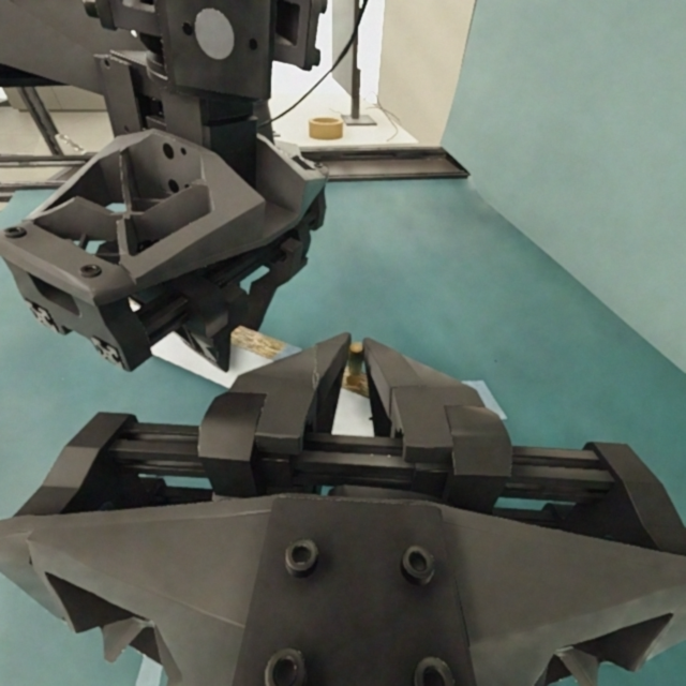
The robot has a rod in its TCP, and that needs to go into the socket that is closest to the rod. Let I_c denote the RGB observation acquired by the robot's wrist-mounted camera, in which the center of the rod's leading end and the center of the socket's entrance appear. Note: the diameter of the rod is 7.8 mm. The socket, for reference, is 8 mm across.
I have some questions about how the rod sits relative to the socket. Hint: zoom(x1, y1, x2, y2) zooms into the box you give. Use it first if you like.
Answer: zoom(290, 300, 400, 410)
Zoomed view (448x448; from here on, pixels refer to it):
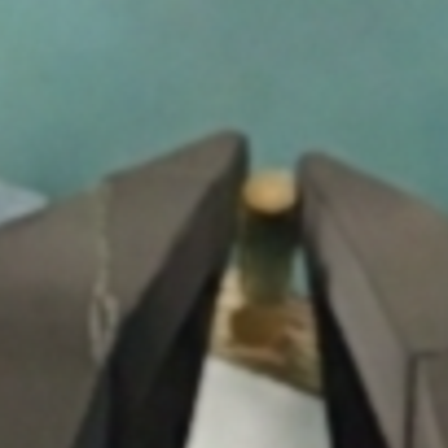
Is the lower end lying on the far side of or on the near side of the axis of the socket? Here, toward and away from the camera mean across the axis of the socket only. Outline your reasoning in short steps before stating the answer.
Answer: Lower end at (263, 291), socket at (256, 325)
Gap along the axis ≈ 3.4 mm
Pushed straight in, it lands at (262, 307)
Its miss has a component of 18.5 px to the far side
Scale that way ≈ 5.66 px/mm
Offset = 18.5 / 5.66 = 3.3 mm
=> Far side
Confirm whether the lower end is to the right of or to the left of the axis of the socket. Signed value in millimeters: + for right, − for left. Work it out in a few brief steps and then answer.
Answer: Lower end at (263, 291), socket at (256, 325)
Gap along the axis ≈ 3.4 mm
Pushed straight in, it lands at (262, 307)
Its miss has a component of 4.2 px right
Scale that way ≈ 7.37 px/mm
Offset = 4.2 / 7.37 = 0.6 mm
=> 0.6
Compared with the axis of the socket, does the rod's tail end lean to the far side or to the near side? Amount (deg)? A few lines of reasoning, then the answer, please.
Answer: If it were straight, the rod would be seen about 41° from end-on
It's seen about 30° from end-on
Its tail end leans 41 - 30 = 11° to the near side, so its lower end points to the far side
=> 11° to the near side
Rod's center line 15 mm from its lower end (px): (268, 232)
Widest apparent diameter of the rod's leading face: 53 px
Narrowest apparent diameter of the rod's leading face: 46 px
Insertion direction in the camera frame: [-0.02, 0.71, 0.70]
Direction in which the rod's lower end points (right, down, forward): [-0.01, 0.57, 0.82]
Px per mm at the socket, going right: 7.4
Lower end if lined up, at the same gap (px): (257, 309)
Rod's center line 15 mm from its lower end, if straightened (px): (268, 215)
